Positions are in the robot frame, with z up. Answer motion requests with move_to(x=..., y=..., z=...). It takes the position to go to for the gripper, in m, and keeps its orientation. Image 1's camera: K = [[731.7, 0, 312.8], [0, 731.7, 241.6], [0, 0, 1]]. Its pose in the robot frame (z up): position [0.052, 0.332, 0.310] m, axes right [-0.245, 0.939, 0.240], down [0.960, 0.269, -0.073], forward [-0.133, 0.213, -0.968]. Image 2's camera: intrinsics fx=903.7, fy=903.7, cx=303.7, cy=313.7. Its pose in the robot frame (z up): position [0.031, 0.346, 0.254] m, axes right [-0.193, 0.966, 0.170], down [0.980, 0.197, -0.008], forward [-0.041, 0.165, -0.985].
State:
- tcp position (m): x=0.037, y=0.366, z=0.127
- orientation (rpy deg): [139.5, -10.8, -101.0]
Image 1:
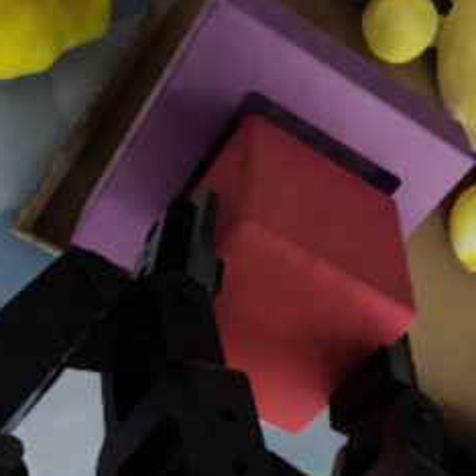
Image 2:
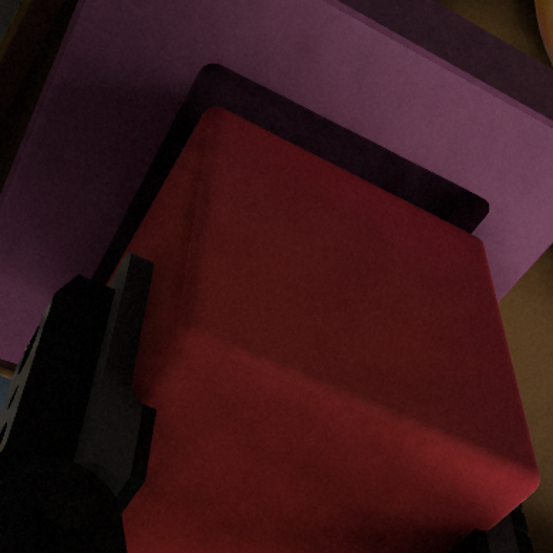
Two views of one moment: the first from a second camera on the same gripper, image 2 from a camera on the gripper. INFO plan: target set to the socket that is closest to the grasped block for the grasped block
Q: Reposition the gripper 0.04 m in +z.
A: move_to(x=0.037, y=0.366, z=0.167)
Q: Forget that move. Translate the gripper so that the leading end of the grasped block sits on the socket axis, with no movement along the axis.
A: move_to(x=0.034, y=0.365, z=0.129)
